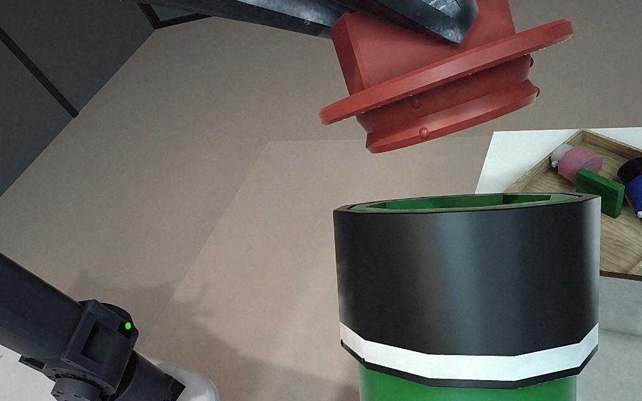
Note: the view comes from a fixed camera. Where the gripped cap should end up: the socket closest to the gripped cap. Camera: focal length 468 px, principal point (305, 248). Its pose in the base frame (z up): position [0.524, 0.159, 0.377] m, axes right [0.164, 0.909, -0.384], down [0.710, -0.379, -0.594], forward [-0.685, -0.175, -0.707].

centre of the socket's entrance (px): (456, 201)
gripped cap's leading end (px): (448, 126)
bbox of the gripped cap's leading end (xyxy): [368, 97, 541, 154]
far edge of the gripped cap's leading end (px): (445, 121)
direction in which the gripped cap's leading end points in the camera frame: [0.33, 0.92, 0.22]
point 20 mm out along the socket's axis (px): (454, 119)
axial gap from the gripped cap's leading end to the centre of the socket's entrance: 1.8 cm
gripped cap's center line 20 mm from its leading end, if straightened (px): (445, 41)
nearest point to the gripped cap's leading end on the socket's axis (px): (454, 126)
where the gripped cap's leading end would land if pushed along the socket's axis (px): (450, 201)
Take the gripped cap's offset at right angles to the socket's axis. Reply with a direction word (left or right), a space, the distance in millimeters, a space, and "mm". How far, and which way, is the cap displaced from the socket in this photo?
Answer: left 1 mm
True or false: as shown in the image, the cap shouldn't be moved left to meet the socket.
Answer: True
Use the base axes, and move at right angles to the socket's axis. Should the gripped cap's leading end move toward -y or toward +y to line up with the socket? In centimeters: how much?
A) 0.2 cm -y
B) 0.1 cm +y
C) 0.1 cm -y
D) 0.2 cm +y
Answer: D
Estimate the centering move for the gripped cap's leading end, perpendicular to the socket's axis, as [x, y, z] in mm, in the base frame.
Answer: [-0.4, 1.6, -1.1]
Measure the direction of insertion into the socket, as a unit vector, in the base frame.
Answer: [0.61, -0.34, -0.71]
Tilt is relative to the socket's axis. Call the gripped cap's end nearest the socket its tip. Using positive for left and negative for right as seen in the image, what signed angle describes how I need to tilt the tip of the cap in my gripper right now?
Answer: 12.8°
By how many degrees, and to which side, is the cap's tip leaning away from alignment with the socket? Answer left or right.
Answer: 12.8 degrees, right
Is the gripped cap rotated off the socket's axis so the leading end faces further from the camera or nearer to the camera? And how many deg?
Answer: further, 9.6 deg
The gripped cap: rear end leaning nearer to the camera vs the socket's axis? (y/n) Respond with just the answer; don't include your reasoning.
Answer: yes
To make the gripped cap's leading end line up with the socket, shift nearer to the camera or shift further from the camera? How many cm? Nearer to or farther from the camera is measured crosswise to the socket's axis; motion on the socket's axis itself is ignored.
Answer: Can't tell exactly from this view: somewhere between 1.2 cm nearer and 0.5 cm further. I'd look again from closer, or from another side.
